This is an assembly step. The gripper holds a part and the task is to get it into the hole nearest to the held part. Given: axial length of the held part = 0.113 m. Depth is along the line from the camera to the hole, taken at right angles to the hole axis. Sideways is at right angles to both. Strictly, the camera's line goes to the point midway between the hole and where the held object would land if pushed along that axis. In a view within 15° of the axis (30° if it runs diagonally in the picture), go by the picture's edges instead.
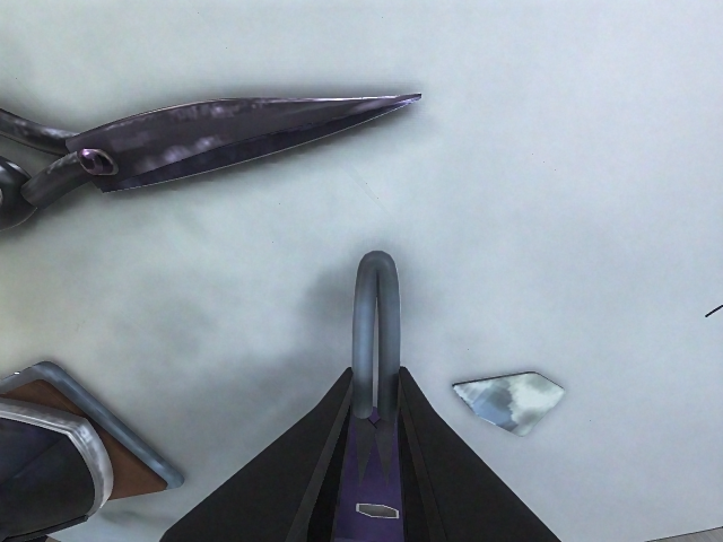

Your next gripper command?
Swing the part's rear end 19° right and 3° toward the camera, pivoting on its leading end. Shift the part 6.0 mm right and 3.6 mm toward the camera. Then push it straight in.
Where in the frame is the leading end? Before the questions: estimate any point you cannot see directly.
(373, 487)
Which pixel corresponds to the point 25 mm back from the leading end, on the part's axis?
(374, 443)
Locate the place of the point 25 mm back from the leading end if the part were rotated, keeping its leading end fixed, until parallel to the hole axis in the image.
(389, 457)
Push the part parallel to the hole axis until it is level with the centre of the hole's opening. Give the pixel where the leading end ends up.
(371, 492)
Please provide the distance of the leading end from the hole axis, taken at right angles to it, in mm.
7.0
